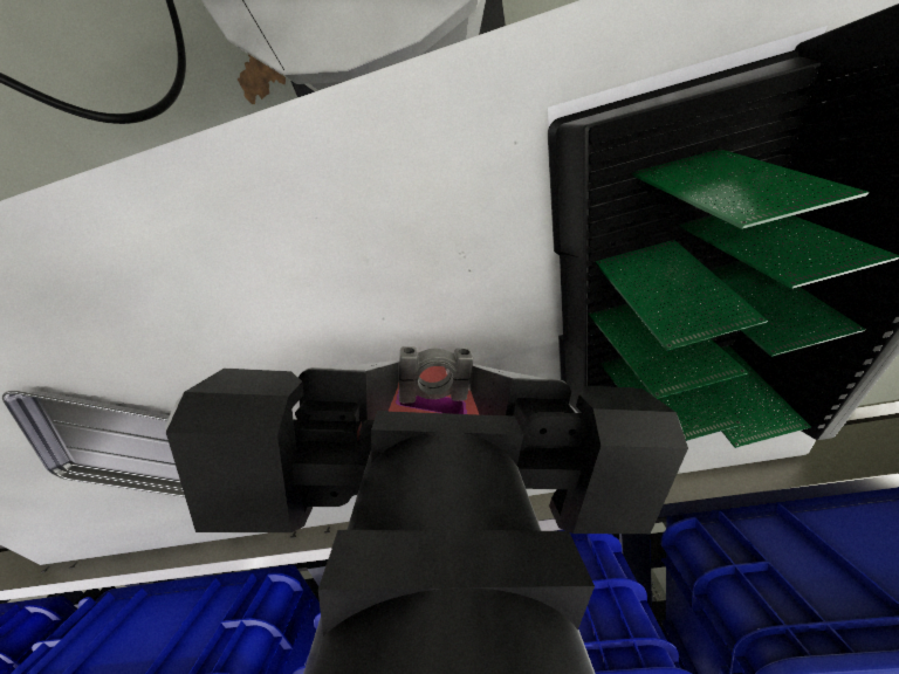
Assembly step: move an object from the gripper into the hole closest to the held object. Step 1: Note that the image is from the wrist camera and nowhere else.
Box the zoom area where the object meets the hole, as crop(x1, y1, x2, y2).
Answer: crop(320, 310, 500, 490)
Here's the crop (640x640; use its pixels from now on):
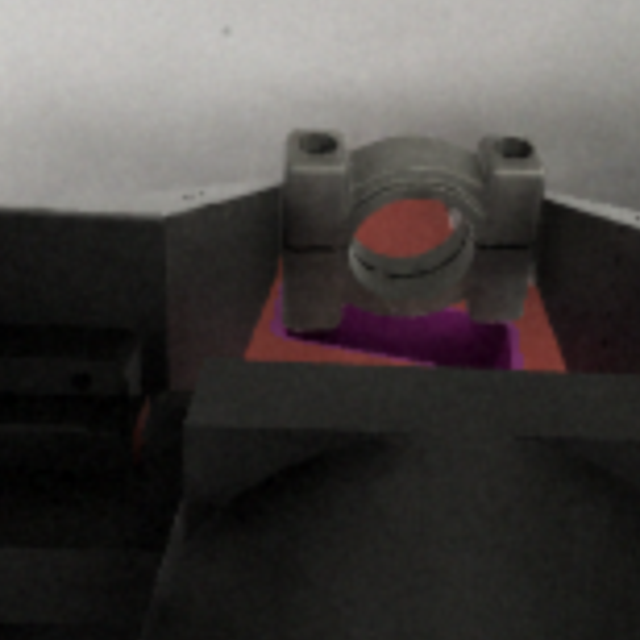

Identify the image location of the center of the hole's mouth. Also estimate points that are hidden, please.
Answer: (400, 328)

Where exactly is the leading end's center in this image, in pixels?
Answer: (400, 309)

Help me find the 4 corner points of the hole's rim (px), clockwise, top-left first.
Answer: (292, 280), (508, 321), (513, 378), (280, 336)

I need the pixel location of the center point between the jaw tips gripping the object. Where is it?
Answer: (420, 204)

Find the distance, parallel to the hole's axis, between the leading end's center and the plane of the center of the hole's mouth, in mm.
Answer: 19.9 mm

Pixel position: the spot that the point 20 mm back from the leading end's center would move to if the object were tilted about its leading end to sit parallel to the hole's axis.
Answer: (424, 232)

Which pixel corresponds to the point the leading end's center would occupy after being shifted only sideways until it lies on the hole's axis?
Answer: (421, 261)

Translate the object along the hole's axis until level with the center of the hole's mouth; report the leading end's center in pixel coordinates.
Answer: (379, 378)

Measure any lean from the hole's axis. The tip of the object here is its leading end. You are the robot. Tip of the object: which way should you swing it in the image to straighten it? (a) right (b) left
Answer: b

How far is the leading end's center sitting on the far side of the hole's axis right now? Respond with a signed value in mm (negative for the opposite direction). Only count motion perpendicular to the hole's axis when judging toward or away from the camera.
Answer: -17.0

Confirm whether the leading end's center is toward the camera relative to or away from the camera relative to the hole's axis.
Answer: Toward

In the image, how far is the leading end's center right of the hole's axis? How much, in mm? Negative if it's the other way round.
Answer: -1.1

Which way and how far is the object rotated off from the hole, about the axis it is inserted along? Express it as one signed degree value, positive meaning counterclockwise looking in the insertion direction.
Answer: +8°

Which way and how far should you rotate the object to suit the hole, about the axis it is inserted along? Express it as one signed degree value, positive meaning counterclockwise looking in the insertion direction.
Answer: -8°

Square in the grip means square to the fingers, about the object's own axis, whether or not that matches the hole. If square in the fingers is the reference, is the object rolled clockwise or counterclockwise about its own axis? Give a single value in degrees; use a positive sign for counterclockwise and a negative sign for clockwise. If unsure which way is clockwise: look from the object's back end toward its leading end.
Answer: +7
